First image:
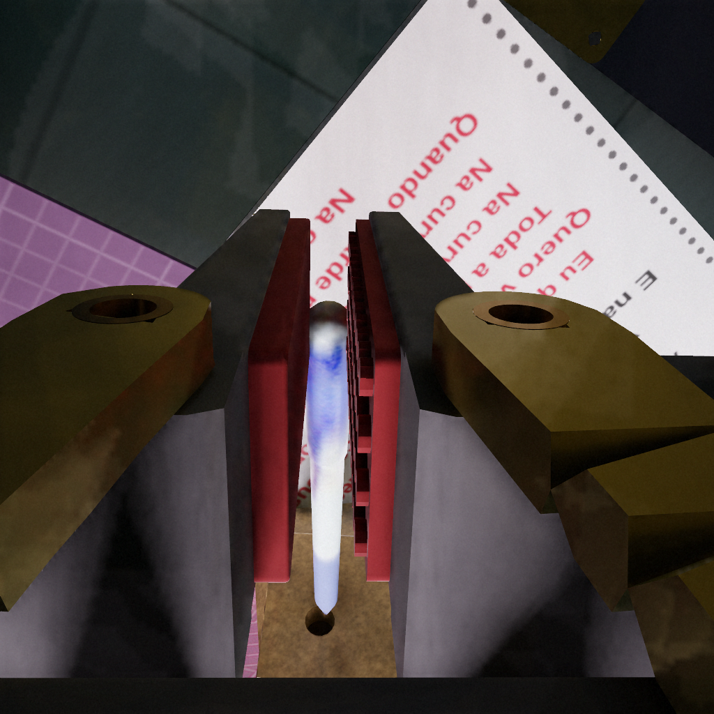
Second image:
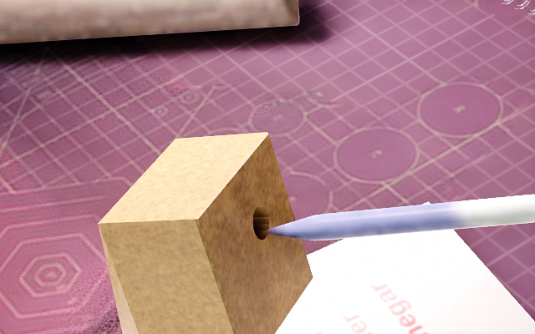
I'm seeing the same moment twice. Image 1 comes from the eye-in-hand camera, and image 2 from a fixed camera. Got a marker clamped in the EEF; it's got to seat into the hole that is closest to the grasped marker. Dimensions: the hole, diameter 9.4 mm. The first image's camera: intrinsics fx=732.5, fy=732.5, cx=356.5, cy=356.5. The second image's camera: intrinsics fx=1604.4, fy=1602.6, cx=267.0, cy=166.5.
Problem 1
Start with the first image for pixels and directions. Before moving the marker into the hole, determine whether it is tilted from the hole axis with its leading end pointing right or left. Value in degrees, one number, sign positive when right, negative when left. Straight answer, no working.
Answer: 0

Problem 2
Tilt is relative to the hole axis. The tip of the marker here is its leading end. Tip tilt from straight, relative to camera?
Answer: 3° away from the camera.

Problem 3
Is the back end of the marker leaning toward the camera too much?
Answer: Yes

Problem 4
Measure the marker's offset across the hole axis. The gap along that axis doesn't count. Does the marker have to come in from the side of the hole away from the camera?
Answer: Yes

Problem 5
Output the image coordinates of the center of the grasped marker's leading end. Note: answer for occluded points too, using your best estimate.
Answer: (326, 611)

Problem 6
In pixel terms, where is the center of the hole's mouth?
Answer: (319, 620)

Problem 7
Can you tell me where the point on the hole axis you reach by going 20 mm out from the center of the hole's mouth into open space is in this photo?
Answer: (319, 598)

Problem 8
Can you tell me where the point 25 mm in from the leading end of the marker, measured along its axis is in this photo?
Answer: (326, 586)

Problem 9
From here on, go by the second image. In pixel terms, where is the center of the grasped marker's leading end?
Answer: (269, 232)

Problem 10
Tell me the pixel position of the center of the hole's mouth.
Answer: (261, 222)

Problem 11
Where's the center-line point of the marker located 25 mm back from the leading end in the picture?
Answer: (350, 224)

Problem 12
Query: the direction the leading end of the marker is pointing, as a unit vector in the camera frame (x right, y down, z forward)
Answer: [-0.86, 0.10, 0.50]

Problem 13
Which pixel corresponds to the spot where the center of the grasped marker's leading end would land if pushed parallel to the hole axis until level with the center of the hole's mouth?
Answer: (260, 232)

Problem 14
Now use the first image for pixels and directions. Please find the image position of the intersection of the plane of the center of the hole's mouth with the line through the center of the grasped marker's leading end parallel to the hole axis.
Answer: (326, 614)

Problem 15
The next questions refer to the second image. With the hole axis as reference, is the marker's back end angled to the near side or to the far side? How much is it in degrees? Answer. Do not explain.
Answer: 2° to the near side

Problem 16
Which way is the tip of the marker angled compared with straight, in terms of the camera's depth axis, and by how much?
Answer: Away from the camera, 2°

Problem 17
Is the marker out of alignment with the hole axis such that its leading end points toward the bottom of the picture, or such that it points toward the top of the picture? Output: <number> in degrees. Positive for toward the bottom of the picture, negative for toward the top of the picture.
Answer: 3

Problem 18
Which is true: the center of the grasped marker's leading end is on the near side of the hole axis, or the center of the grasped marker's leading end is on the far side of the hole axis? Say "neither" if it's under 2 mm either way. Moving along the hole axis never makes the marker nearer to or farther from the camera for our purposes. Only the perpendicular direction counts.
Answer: neither
